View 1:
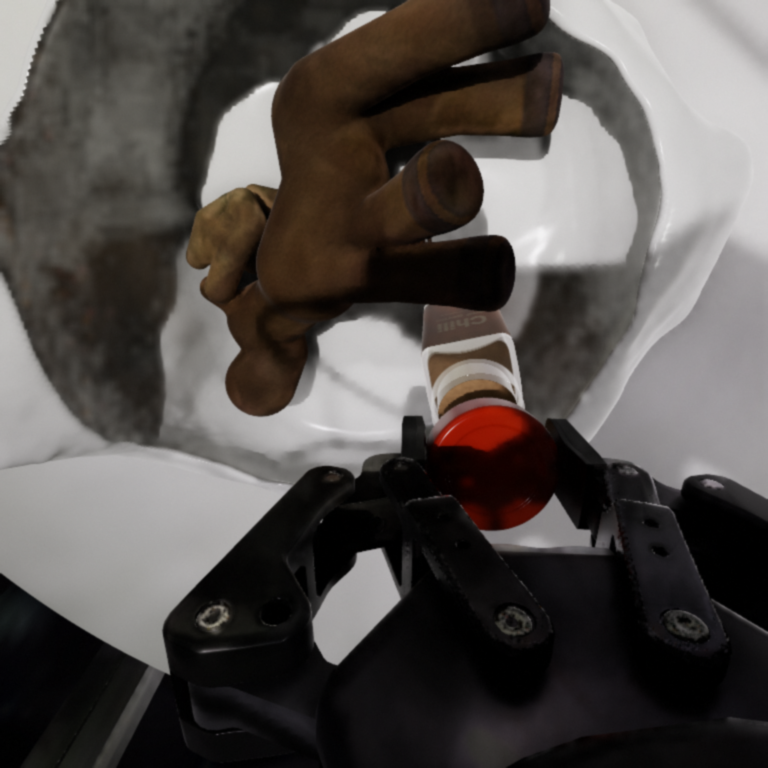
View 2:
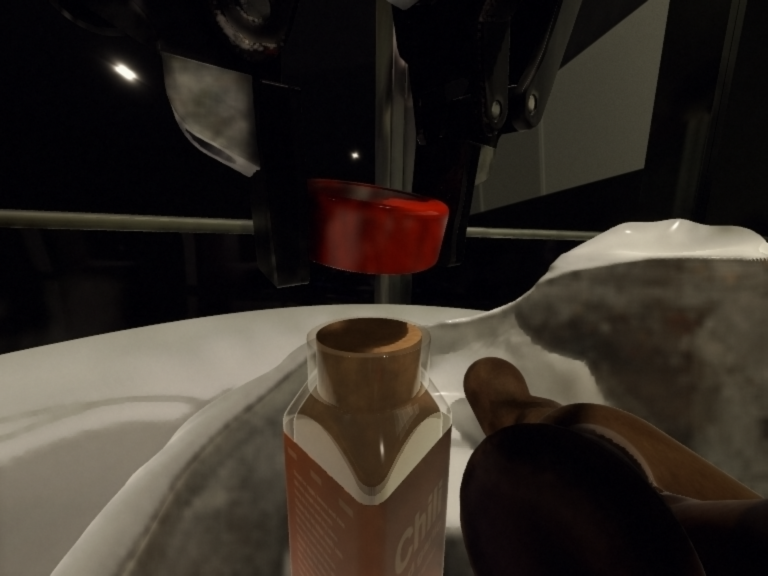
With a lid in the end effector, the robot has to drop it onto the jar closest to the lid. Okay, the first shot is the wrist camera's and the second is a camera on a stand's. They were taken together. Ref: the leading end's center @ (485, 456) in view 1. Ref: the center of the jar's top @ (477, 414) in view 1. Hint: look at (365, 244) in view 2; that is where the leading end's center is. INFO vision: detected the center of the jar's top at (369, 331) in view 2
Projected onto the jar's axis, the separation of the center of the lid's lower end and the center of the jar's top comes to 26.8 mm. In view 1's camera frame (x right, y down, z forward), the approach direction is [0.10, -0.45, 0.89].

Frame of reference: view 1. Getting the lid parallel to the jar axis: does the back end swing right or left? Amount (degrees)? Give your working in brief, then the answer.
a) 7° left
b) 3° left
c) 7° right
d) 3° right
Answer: Leading end at (485, 456)
10 mm back along its center line: (490, 465)
If it were straight, that would be at (488, 474)
The difference has a component of 3.8 px right
At about 2.98 px/mm, that's 3.8 / 2.98 = 1.3 mm
Its back end leans asin(1.3 / 10) = 7° that way, so its leading end points left
Answer: a
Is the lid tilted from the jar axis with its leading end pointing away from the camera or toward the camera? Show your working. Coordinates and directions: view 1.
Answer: Leading end at (485, 456)
10 mm back along its center line: (490, 465)
If it were straight, that would be at (488, 474)
The difference has a component of 6.9 px toward the camera
At about 2.36 px/mm, that's 6.9 / 2.36 = 2.9 mm
Its back end leans asin(2.9 / 10) = 17° that way, so its leading end points away from the camera
Answer: Away
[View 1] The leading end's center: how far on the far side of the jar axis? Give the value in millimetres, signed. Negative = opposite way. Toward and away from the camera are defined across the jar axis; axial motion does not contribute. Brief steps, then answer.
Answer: View 1: leading end at (485, 456), jar at (477, 414)
View 2: leading end at (365, 244), jar at (369, 331)
Let g be the gap along the axis, d the offset away from view 1's camera, and s the offset to the right in view 1
s ≈ 0.1 mm
In view 1 it looks 15.5 mm out along the axis: 0.51 g + 0.86 d = 15.5
In view 2 it looks 25.8 mm out along the axis: 0.95 g + 0.23 d - 0.23 s = 25.8
Solving: g = 26.6 mm, d = 2.2 mm
Answer: 2.2
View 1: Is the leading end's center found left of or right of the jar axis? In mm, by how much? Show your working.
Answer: Leading end at (485, 456), jar at (477, 414)
Gap along the axis ≈ 26.8 mm
Pushed straight on, it lands at (478, 418)
Its miss has a component of 0.3 px right
Scale that way ≈ 2.45 px/mm
Offset = 0.3 / 2.45 = 0.1 mm
Answer: Right, 0.1 mm
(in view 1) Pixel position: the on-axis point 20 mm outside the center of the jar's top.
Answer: (482, 441)
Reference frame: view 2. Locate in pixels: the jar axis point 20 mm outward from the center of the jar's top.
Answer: (370, 267)
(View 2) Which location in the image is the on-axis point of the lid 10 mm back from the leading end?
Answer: (369, 210)
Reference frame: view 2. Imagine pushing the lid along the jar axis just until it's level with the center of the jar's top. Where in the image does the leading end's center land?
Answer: (364, 329)
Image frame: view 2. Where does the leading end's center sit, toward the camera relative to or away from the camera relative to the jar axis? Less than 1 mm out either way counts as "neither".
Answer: Away
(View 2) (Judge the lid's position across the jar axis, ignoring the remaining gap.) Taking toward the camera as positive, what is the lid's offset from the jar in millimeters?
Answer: -1.3 mm
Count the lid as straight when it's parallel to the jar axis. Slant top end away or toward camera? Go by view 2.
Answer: away
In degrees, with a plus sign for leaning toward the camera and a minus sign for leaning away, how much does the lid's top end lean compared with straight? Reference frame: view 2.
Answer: +17°
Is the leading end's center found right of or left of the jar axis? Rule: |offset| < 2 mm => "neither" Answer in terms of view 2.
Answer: neither
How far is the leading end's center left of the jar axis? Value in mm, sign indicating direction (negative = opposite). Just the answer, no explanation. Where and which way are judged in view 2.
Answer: 1.5
